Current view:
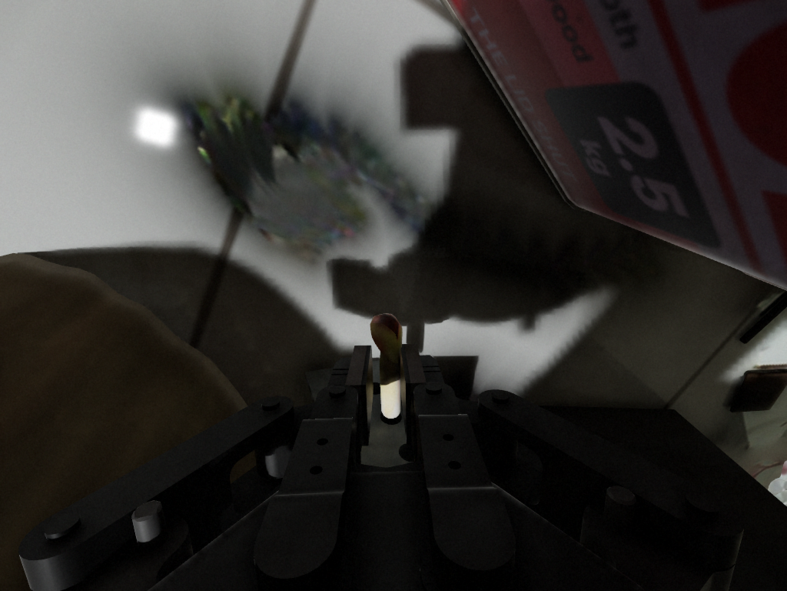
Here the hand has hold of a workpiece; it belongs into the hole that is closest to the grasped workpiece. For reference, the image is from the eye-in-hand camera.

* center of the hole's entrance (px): (390, 416)
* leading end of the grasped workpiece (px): (391, 411)
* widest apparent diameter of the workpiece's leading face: 19 px
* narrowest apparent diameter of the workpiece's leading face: 15 px
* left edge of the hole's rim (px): (380, 415)
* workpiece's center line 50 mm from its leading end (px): (388, 327)
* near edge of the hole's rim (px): (390, 424)
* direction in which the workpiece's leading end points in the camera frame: [0.02, 0.82, 0.58]
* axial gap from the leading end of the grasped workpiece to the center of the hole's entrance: 0.0024 m
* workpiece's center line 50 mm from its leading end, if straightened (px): (401, 314)
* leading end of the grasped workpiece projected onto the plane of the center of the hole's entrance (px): (390, 416)
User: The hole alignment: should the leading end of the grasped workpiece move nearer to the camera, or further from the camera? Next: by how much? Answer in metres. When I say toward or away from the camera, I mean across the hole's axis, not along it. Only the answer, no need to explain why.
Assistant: nearer, 0.0006 m
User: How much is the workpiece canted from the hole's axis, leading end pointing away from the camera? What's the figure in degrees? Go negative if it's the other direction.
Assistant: 12
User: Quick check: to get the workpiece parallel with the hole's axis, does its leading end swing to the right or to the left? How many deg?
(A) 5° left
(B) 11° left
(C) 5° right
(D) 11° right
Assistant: A
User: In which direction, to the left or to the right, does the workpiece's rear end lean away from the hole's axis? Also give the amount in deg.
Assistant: left, 5°
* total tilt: 13°
